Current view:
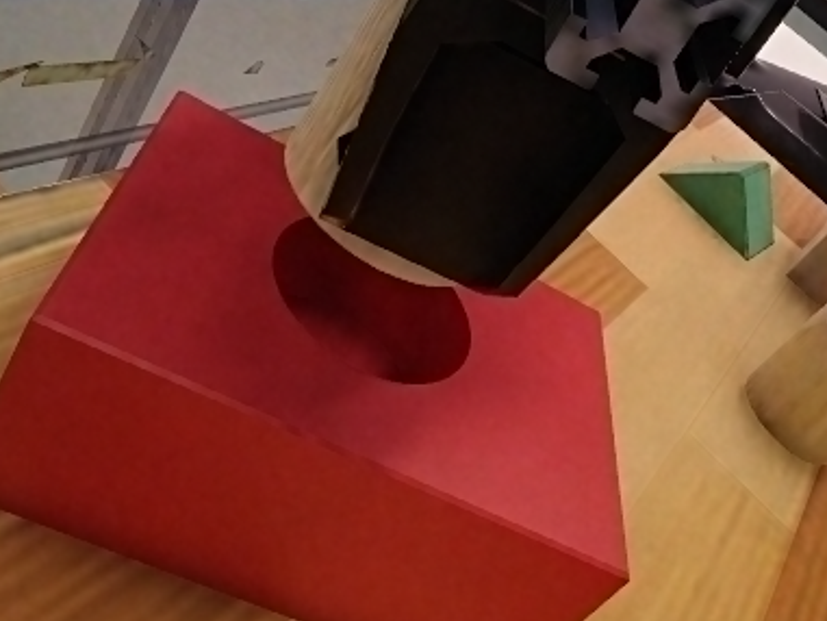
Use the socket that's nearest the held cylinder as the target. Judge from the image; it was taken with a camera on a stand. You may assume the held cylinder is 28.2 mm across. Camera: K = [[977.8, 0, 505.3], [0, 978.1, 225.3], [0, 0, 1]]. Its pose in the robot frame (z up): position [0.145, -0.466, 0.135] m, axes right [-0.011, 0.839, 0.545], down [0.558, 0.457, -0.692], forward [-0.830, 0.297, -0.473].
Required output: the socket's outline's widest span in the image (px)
224
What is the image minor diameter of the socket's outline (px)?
133
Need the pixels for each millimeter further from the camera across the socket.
4.3
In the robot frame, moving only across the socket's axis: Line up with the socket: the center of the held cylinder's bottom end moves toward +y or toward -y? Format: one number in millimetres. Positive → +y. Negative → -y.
7.2
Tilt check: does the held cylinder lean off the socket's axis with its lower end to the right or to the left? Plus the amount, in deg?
1° left
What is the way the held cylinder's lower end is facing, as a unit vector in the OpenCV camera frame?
[-0.55, 0.69, 0.46]
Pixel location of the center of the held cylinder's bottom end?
(389, 202)
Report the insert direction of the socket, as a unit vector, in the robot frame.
[0.00, 0.00, -1.00]
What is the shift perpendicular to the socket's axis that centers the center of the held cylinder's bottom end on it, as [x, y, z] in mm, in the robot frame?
[-6.2, 7.2, 0.0]
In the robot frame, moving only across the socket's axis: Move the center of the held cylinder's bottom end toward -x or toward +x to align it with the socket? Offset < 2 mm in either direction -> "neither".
-x
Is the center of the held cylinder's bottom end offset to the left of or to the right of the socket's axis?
Left
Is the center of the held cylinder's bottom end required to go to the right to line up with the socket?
Yes
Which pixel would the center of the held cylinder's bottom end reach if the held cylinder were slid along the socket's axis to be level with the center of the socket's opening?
(321, 299)
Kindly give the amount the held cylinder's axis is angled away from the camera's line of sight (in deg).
59
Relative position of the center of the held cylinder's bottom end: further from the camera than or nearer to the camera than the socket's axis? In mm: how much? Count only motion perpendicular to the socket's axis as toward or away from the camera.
7.7 mm nearer
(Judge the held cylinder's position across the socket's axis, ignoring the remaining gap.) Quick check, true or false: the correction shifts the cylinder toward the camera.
False
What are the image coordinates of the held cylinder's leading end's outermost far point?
(422, 160)
